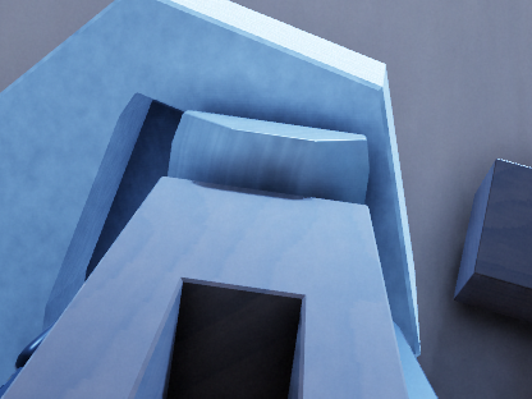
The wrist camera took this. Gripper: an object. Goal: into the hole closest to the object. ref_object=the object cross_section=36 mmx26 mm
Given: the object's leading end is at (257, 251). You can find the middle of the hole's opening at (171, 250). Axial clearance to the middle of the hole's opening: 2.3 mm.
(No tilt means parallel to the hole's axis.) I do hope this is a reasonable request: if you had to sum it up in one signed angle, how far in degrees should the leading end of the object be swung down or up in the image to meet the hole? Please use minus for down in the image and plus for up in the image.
-2°
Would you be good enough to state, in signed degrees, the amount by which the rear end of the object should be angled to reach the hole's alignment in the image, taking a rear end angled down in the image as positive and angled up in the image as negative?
-2°
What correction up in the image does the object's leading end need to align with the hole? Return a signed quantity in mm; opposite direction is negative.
-0.7
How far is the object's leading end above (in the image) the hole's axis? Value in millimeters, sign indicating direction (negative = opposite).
0.7
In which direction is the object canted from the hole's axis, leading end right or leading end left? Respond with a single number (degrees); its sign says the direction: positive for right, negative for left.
-5
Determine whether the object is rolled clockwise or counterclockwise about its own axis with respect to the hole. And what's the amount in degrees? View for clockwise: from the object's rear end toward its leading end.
counterclockwise, 14°
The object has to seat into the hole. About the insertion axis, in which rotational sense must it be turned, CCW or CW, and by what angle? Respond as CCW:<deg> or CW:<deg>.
CW:14
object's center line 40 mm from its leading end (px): (232, 377)
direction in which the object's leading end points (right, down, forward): [0.00, -0.07, 1.00]
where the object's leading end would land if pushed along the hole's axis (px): (260, 246)
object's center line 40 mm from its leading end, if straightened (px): (198, 364)
